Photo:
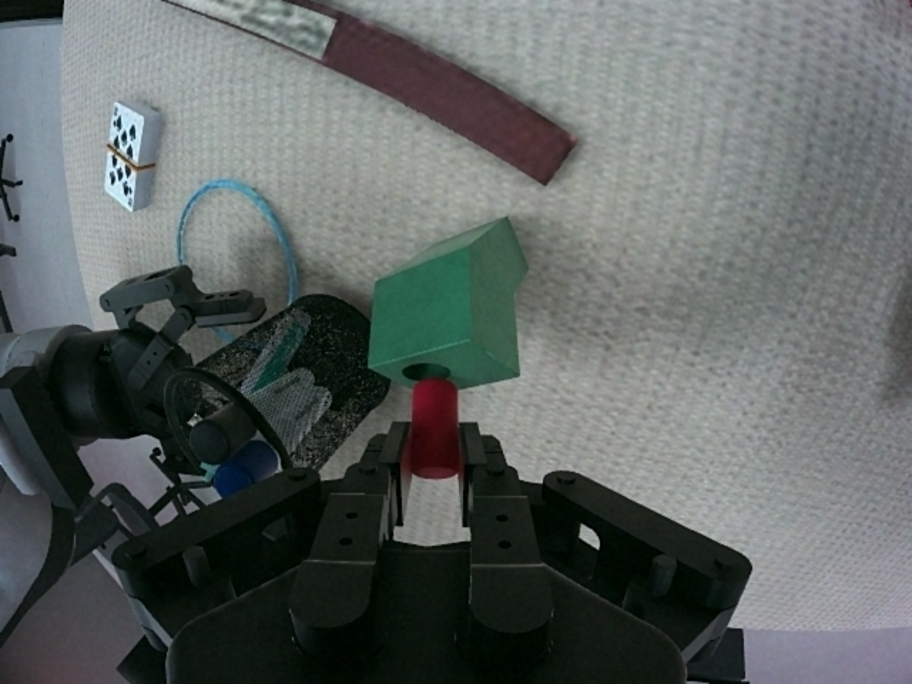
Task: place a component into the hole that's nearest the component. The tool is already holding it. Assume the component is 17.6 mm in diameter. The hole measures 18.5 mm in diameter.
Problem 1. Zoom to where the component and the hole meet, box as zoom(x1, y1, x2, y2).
zoom(350, 360, 510, 520)
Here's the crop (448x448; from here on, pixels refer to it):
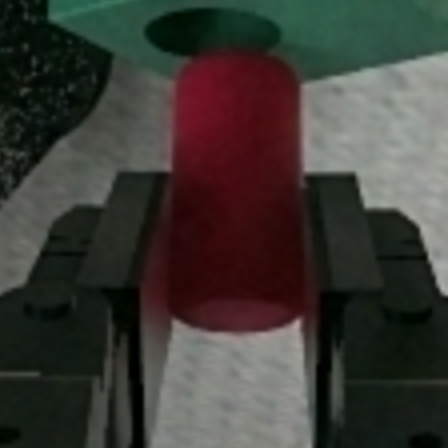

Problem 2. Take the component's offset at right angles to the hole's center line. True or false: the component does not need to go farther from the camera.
True

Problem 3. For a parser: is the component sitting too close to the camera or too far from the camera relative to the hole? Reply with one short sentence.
It is too far from the camera.

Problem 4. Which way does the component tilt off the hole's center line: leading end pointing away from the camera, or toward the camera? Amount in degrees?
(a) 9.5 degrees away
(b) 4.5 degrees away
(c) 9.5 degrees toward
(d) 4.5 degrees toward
a

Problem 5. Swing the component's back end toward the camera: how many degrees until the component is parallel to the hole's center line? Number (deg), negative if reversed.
-9.5

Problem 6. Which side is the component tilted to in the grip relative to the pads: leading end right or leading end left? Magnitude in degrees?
left, 0.9 degrees

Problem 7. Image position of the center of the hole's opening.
(213, 35)

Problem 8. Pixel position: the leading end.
(237, 76)

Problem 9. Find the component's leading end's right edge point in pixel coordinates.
(300, 77)

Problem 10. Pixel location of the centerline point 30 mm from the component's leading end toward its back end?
(237, 281)

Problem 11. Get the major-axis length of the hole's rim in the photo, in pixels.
139 px

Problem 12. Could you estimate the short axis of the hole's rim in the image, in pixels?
52 px

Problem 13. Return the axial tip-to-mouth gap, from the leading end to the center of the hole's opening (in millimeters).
3 mm

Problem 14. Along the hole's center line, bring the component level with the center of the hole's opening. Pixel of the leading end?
(237, 57)

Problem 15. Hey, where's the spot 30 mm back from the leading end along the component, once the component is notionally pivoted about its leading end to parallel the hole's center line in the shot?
(236, 291)

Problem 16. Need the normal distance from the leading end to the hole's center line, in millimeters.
9 mm
